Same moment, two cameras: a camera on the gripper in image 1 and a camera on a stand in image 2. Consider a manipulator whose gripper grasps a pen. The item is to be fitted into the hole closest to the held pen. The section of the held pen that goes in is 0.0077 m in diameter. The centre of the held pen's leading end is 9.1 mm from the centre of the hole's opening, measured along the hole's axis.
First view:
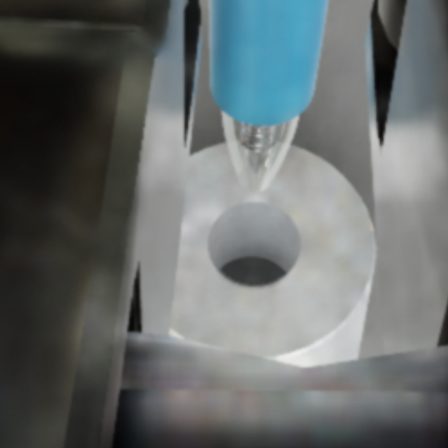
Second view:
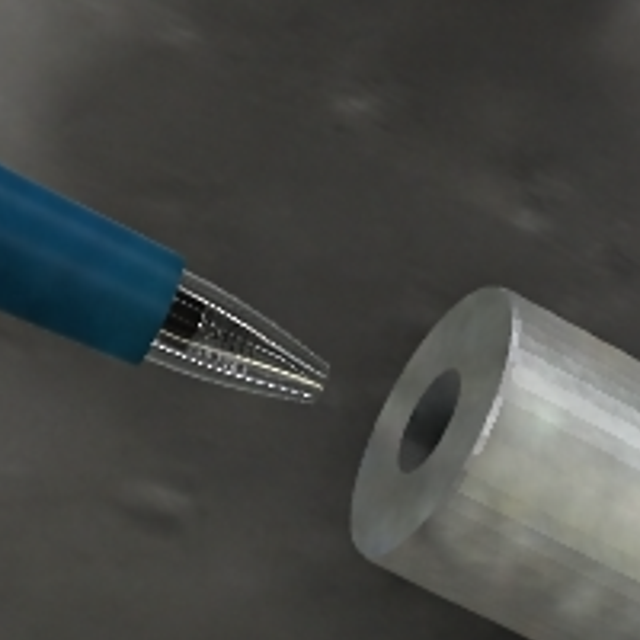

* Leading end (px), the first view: [255, 177]
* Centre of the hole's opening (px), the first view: [254, 243]
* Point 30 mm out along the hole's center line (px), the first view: [263, 85]
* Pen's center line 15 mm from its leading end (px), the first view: [262, 81]
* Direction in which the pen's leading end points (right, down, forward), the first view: [-0.09, 0.73, 0.68]
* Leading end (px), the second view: [320, 384]
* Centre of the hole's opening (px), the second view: [429, 420]
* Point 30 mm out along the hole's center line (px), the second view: [110, 256]
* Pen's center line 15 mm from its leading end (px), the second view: [154, 309]
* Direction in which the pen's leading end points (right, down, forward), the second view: [0.88, 0.38, 0.30]
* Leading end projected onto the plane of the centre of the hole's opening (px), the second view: [414, 432]
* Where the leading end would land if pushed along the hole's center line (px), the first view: [253, 221]

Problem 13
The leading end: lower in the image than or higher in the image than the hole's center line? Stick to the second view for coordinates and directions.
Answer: Lower

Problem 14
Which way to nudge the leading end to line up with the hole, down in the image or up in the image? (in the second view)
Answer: Up

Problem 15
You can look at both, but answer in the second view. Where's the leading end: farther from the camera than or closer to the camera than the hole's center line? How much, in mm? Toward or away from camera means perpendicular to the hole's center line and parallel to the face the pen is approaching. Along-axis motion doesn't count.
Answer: 2 mm farther

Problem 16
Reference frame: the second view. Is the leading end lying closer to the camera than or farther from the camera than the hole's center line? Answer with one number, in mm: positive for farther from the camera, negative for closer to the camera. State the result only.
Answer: 2

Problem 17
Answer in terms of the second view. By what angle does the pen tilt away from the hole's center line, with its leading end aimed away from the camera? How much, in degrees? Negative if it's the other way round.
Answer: -6
